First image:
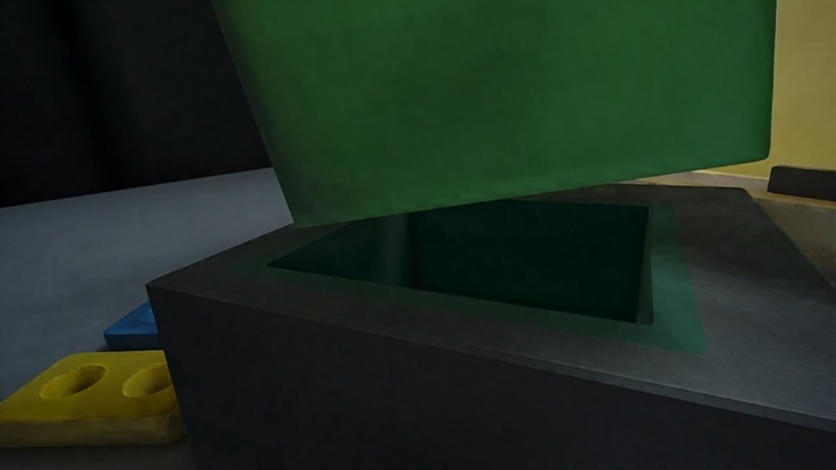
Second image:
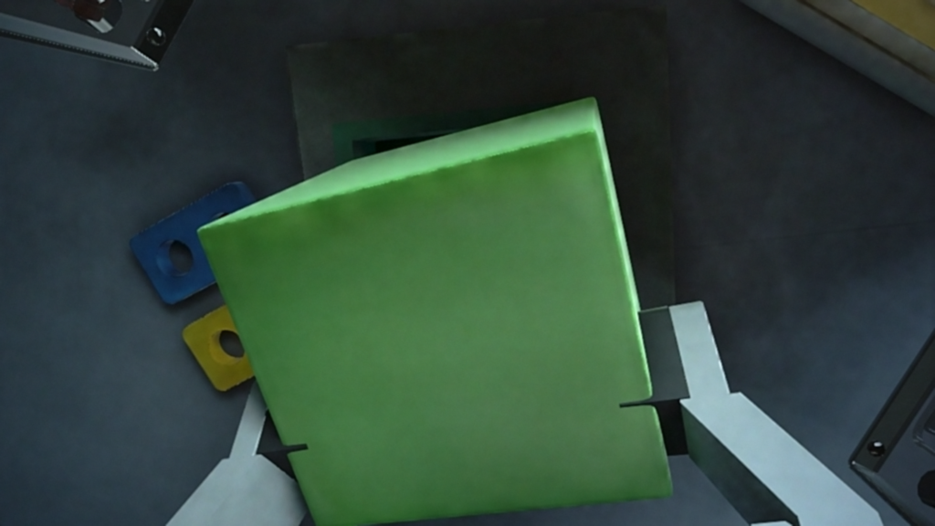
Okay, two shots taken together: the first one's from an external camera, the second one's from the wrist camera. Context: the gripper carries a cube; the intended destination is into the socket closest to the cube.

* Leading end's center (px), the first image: [508, 150]
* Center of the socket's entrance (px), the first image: [479, 232]
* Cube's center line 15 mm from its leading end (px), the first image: [493, 63]
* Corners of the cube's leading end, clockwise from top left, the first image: [294, 230], [403, 145], [659, 93], [774, 162]
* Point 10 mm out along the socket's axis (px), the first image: [478, 182]
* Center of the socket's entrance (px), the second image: [474, 234]
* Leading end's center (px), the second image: [495, 242]
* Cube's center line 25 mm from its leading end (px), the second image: [476, 278]
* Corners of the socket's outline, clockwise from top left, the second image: [351, 139], [583, 117], [594, 327], [376, 342]
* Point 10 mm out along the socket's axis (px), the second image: [472, 240]
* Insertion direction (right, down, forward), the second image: [0.07, -0.18, 0.98]
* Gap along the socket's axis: 16 mm
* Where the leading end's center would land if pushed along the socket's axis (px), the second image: [496, 233]
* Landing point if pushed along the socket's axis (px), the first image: [508, 234]
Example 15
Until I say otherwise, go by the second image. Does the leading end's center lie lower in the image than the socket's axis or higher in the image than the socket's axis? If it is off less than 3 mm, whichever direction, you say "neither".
neither
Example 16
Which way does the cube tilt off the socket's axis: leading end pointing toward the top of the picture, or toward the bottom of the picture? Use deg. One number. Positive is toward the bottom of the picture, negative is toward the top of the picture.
-8
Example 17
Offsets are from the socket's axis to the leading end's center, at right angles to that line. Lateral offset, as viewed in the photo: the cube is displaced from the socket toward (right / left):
Right
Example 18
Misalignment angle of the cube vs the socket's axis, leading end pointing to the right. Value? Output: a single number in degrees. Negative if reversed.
7
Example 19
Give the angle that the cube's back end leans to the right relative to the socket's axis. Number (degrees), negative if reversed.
-7
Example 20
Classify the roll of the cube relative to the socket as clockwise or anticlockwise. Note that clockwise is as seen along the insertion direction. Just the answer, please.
Anticlockwise
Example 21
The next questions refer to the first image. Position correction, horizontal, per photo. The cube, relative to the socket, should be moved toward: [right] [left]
Left
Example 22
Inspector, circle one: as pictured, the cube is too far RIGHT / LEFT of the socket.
Right
